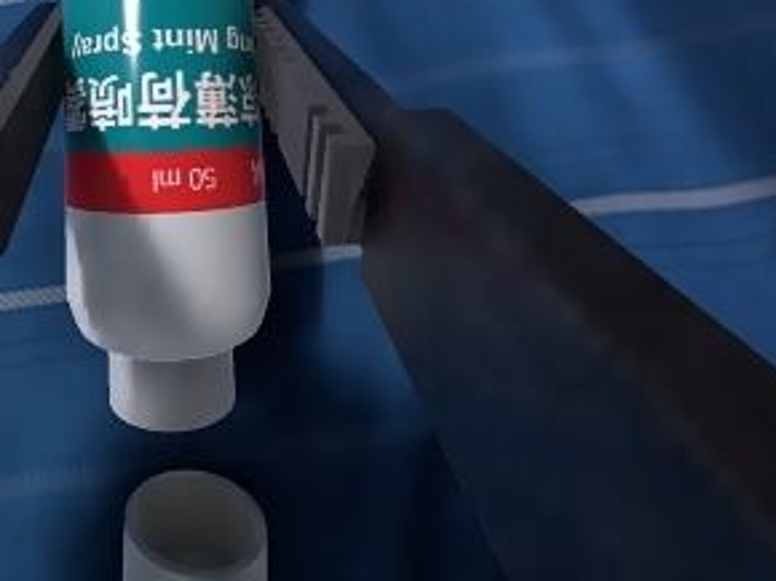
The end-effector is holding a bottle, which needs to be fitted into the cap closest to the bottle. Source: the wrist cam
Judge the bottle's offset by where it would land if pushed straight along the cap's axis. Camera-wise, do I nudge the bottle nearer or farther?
farther
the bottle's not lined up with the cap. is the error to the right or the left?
to the left
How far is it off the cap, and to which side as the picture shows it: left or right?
4.3 mm to the left
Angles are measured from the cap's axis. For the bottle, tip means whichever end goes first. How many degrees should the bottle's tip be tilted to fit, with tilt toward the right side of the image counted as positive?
-4°
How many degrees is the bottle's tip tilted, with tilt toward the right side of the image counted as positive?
4°
